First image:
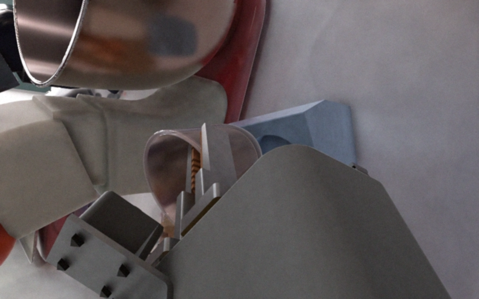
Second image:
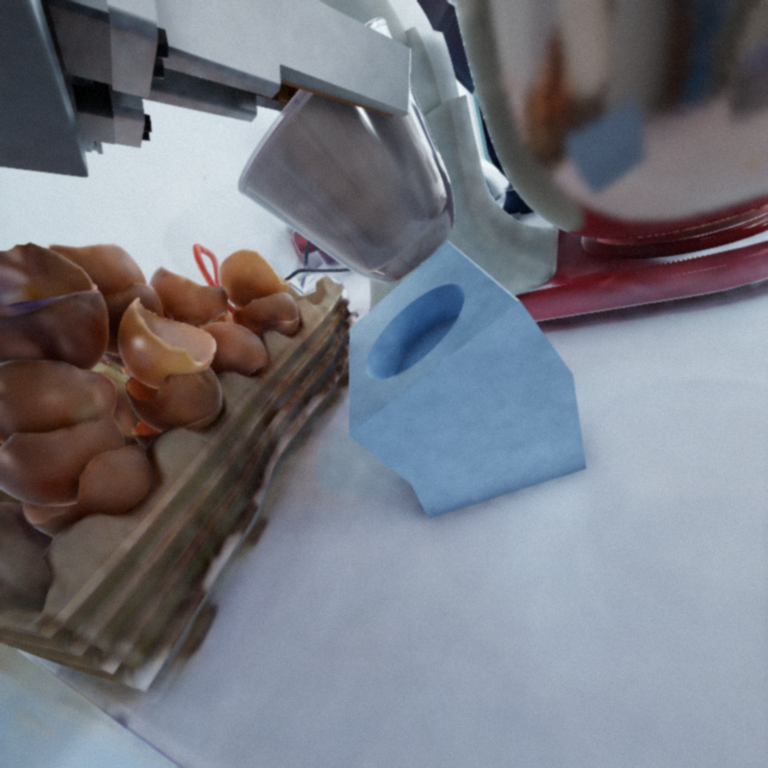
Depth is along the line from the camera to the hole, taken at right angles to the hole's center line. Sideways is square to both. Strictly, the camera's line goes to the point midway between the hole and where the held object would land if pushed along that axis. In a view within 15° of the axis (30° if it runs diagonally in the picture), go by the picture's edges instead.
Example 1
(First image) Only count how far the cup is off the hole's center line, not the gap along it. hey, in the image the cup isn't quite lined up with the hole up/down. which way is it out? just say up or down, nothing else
up

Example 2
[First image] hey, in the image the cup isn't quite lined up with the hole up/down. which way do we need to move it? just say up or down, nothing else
down
